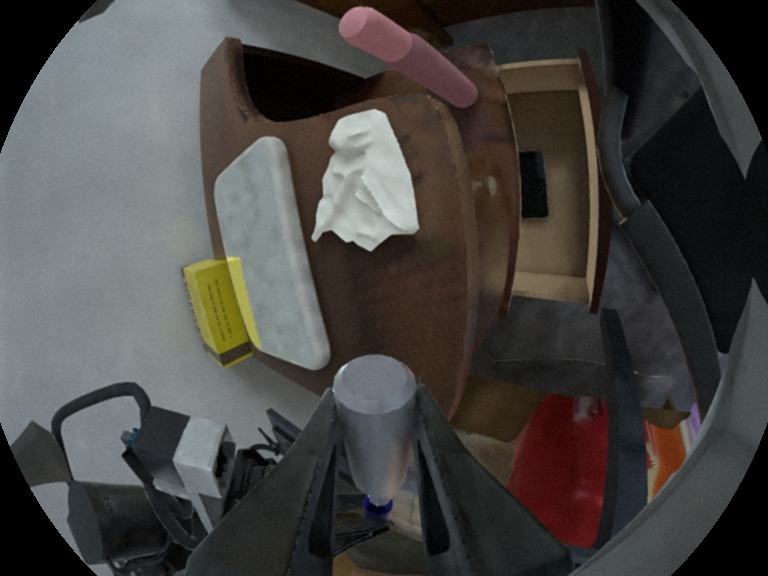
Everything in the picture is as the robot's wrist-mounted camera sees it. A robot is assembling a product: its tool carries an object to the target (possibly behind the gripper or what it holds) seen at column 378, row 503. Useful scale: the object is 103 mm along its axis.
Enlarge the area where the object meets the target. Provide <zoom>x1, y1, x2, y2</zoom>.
<zoom>310, 420, 410, 520</zoom>
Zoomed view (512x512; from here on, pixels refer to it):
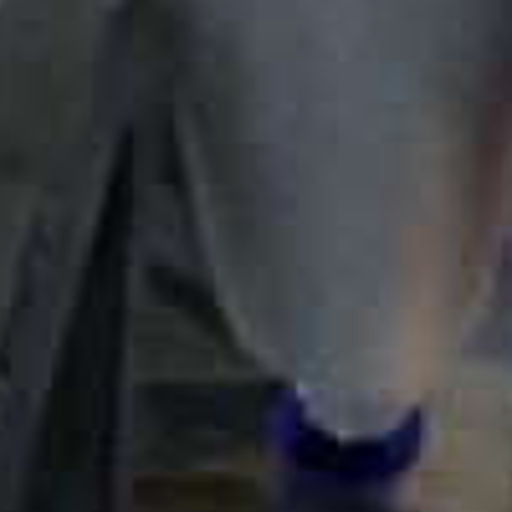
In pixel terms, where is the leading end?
(358, 388)
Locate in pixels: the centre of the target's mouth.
(348, 425)
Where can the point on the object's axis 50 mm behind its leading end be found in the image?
(345, 193)
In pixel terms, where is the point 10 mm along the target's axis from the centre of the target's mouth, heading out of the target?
(355, 392)
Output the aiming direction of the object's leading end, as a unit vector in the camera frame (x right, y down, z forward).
[0.01, 0.89, 0.45]
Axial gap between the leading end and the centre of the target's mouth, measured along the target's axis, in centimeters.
1.0 cm
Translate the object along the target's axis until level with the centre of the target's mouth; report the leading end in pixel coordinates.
(351, 421)
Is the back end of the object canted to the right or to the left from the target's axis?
Left
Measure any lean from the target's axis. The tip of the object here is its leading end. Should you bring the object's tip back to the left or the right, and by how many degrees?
The left, 5°
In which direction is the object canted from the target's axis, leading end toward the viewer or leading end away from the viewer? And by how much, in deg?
Away, 5 degrees
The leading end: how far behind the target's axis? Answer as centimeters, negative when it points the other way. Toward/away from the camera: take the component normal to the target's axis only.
0.1
